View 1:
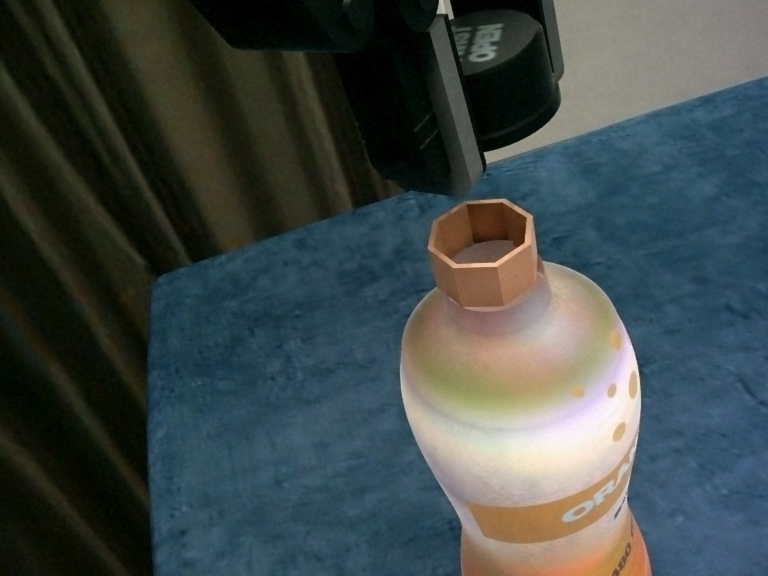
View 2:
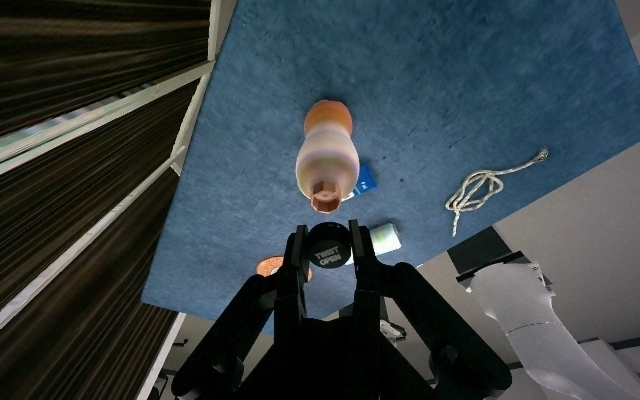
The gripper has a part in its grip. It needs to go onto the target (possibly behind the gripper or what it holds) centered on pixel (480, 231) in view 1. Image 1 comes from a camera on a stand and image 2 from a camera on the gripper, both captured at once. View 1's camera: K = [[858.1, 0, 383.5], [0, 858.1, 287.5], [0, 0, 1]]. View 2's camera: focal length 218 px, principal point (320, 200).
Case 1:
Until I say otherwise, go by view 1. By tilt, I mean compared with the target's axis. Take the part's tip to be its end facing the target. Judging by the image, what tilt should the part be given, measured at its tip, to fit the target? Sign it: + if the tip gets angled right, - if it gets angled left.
-5°
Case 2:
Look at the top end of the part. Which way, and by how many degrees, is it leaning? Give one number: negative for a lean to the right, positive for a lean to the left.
+5°
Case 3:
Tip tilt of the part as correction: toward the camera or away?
As correction, the tip should be tilted 4° away from the camera.
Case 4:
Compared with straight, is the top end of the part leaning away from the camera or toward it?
Away
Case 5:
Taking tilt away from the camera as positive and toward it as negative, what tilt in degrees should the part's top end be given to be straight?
-4°
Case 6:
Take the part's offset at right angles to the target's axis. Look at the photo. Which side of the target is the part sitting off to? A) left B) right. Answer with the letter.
B
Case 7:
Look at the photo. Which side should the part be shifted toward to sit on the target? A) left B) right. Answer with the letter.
A
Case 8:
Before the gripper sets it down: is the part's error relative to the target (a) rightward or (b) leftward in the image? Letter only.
a
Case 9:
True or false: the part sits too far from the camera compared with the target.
False
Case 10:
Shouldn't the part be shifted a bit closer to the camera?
No
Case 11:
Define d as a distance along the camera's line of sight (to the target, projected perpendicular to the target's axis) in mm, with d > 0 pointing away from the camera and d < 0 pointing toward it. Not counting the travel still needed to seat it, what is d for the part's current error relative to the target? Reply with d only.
-1.9
